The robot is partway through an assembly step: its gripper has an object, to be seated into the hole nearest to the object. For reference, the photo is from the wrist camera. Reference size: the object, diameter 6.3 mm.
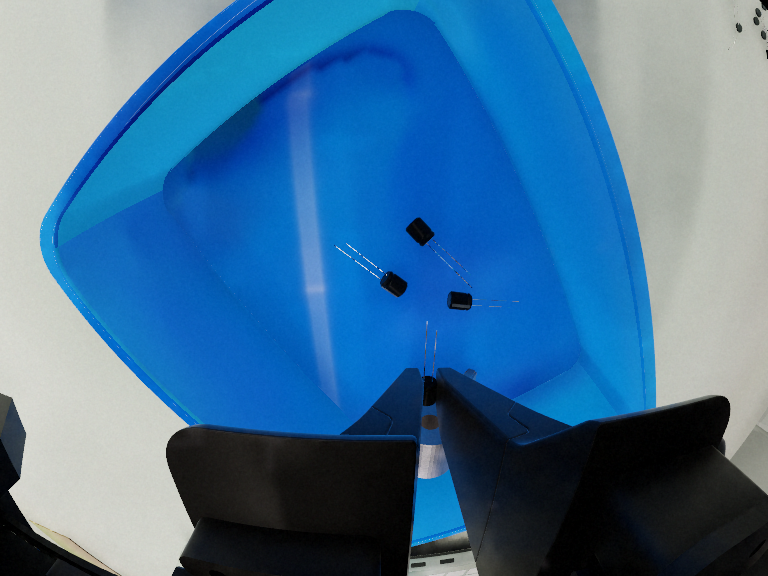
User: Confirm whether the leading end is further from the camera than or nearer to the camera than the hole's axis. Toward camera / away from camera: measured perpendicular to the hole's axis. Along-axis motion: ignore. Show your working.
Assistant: Leading end at [426, 400], hole at [430, 422]
Gap along the axis ≈ 16.0 mm
Pushed straight in, it lands at [422, 432]
Its miss has a component of 11.4 px nearer to the camera
Scale that way ≈ 2.16 px/mm
Offset = 11.4 / 2.16 = 5.3 mm
=> nearer
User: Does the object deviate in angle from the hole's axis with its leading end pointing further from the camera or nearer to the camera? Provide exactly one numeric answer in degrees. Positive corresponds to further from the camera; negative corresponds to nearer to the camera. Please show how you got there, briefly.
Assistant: Leading end at [426, 400]
20 mm back along its center line: [431, 349]
If it were straight, that would be at [431, 349]
The difference has a component of 0.0 px further from the camera
At about 2.16 px/mm, that's 0.0 / 2.16 = 0.0 mm
Its back end leans asin(0.0 / 20) = 0° that way
=> 0
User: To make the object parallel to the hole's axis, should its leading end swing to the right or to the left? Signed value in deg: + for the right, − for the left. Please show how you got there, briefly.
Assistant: Leading end at [426, 400]
20 mm back along its center line: [431, 349]
If it were straight, that would be at [431, 349]
The difference has a component of 0.1 px to the right
At about 3.61 px/mm, that's 0.1 / 3.61 = 0.0 mm
Its back end leans asin(0.0 / 20) = 0° that way
=> 0
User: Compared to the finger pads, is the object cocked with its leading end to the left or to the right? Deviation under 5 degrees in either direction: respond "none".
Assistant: none
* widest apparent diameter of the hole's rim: 21 px
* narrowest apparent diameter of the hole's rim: 15 px
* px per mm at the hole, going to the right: 2.9
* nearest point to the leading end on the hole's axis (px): [434, 389]
